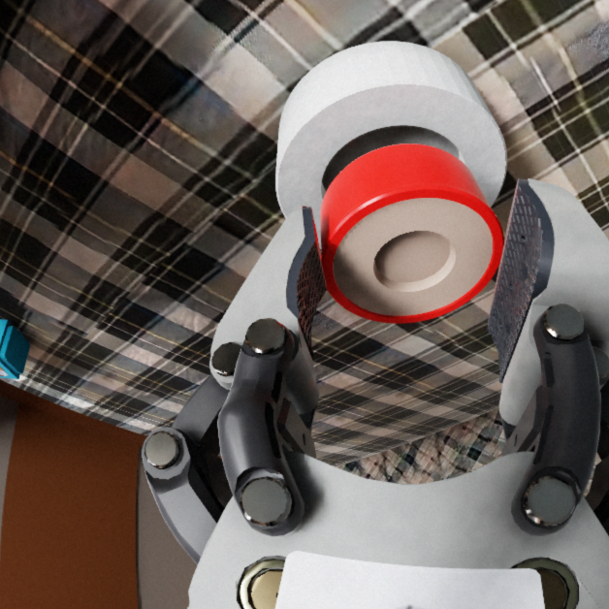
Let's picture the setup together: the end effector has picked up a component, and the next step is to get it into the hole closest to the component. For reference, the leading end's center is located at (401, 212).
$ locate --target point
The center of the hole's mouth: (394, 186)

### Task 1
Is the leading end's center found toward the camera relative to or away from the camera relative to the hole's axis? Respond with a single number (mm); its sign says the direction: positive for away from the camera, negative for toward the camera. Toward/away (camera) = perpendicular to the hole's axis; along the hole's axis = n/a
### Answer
-6
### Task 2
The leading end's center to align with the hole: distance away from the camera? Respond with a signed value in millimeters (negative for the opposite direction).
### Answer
6
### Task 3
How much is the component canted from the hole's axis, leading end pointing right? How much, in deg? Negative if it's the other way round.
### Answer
-1
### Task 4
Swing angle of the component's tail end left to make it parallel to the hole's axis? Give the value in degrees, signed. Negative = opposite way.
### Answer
1
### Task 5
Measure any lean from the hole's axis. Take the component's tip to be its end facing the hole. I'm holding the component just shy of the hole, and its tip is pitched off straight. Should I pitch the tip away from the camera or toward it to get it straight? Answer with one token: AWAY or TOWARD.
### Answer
TOWARD
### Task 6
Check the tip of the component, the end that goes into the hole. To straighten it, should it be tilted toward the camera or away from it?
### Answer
Toward the camera
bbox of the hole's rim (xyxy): [321, 125, 466, 236]
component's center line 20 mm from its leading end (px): (412, 254)
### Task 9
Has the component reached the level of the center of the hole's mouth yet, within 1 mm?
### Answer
no
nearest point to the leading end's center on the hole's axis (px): (403, 224)
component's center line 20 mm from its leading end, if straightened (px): (412, 260)
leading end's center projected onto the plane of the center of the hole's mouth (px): (392, 174)
